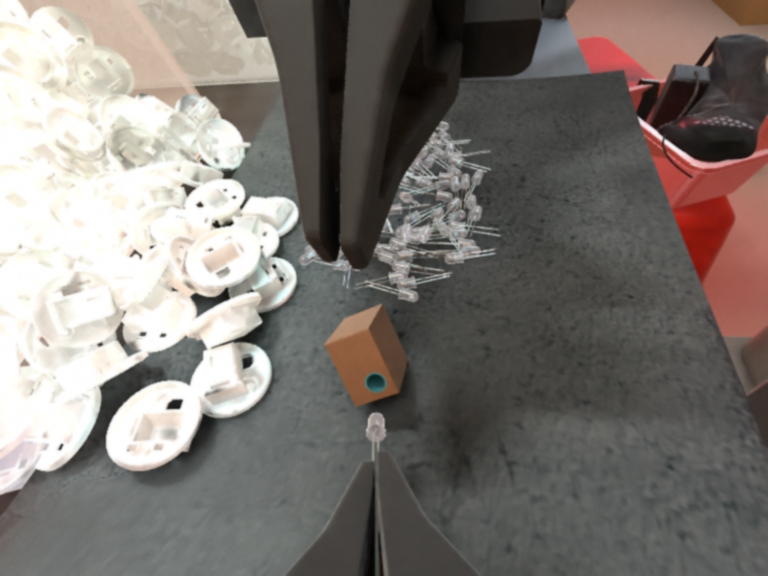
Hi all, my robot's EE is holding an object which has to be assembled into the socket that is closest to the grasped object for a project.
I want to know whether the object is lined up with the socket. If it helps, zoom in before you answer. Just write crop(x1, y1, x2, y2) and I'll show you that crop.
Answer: crop(280, 320, 460, 500)
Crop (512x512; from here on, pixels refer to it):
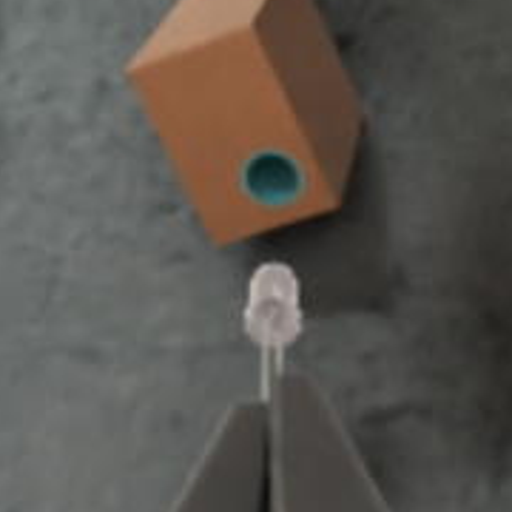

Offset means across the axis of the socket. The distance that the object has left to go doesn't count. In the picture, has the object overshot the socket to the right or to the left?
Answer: It has overshot to the right.

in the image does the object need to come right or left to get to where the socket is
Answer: left

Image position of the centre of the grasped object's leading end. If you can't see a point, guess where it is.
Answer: [274, 274]

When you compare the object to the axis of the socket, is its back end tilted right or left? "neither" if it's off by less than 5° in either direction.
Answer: Right

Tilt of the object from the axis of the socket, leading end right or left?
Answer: Left

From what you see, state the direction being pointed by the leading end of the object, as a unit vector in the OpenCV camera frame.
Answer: [0.01, -0.28, 0.96]

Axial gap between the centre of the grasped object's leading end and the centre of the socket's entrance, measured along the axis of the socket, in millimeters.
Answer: 14.5 mm

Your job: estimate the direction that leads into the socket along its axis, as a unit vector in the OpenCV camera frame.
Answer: [0.17, -0.26, 0.95]

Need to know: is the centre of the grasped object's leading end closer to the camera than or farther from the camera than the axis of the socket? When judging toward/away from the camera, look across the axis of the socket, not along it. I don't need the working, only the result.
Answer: Farther

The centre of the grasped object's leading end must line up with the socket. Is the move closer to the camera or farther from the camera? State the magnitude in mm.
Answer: 2.4 mm closer

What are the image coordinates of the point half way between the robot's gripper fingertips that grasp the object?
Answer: [274, 442]

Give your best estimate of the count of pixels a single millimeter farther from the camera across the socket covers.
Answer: 7.4

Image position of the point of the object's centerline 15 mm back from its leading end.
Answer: [270, 365]

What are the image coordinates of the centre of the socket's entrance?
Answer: [272, 178]

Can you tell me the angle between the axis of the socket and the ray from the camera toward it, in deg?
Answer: 30

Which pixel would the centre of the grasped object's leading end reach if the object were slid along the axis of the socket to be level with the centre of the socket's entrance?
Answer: [297, 206]
